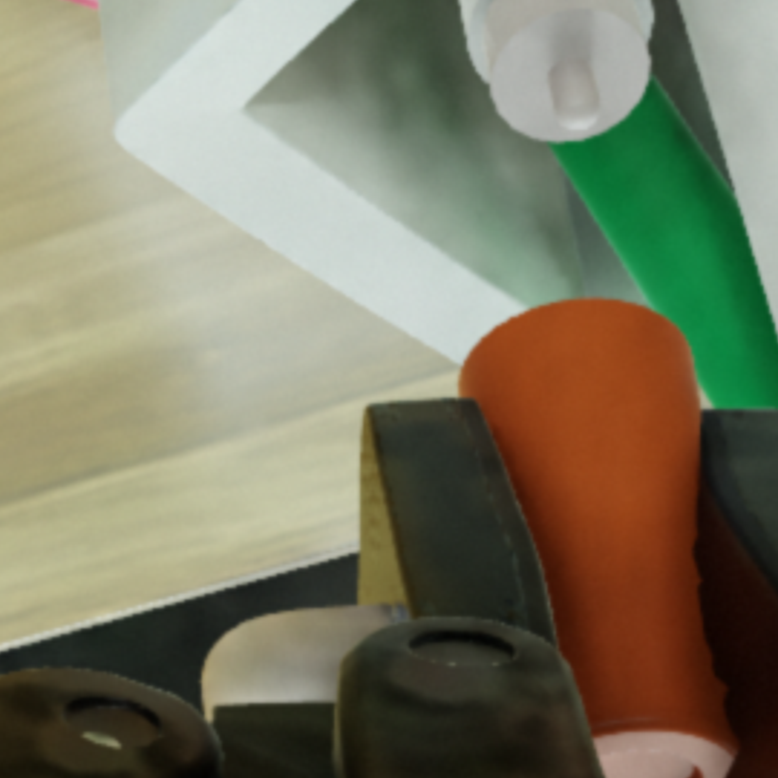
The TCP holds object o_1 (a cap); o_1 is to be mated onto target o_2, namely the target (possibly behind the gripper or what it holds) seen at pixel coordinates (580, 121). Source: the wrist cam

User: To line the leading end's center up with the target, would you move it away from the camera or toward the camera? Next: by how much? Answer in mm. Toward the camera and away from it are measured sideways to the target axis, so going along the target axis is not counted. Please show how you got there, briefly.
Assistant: Leading end at (574, 373), target at (580, 121)
Gap along the axis ≈ 25.6 mm
Pushed straight on, it lands at (514, 113)
Its miss has a component of 24.9 px toward the camera
Scale that way ≈ 9.71 px/mm
Offset = 24.9 / 9.71 = 2.6 mm
Answer: away, 2.6 mm

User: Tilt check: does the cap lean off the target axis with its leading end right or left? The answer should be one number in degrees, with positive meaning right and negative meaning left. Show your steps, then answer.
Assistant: Leading end at (574, 373)
30 mm back along its center line: (624, 748)
If it were straight, that would be at (658, 741)
The difference has a component of 34.4 px left
At about 16.55 px/mm, that's 34.4 / 16.55 = 2.1 mm
Its back end leans asin(2.1 / 30) = 4° that way, so its leading end points right
Answer: +4

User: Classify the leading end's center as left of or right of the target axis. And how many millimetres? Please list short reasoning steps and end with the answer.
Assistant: Leading end at (574, 373), target at (580, 121)
Gap along the axis ≈ 25.6 mm
Pushed straight on, it lands at (514, 113)
Its miss has a component of 62.4 px left
Scale that way ≈ 13.79 px/mm
Offset = 62.4 / 13.79 = 4.5 mm
Answer: left, 4.5 mm
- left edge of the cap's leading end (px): (459, 396)
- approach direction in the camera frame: [-0.07, -0.82, 0.57]
